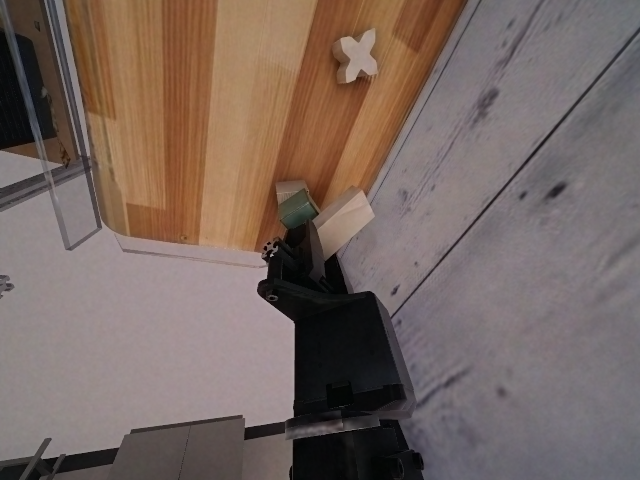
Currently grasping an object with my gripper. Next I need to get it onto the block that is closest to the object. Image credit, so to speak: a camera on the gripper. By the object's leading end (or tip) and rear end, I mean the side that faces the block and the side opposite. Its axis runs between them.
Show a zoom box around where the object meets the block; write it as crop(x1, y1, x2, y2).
crop(250, 180, 420, 350)
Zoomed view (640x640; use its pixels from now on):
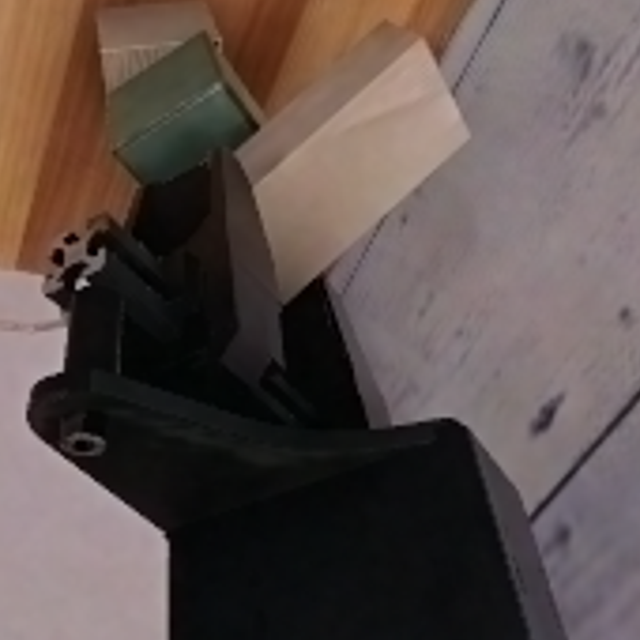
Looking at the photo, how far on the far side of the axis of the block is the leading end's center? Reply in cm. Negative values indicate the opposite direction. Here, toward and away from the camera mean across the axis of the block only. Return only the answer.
+0.7
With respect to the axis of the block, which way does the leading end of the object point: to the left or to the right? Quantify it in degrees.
Left, 16°
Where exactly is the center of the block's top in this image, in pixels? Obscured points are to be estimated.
(203, 161)
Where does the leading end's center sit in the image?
(257, 205)
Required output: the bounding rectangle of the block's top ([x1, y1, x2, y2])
[107, 75, 291, 237]
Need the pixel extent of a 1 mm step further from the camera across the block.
3.8
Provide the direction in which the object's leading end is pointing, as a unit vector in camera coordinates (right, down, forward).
[-0.45, -0.46, 0.76]
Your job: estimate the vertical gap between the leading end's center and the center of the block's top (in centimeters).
1.3 cm
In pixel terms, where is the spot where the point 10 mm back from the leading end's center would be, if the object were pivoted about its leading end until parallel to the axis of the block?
(267, 231)
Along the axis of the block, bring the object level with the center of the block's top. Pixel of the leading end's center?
(246, 174)
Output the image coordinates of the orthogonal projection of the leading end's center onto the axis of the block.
(211, 192)
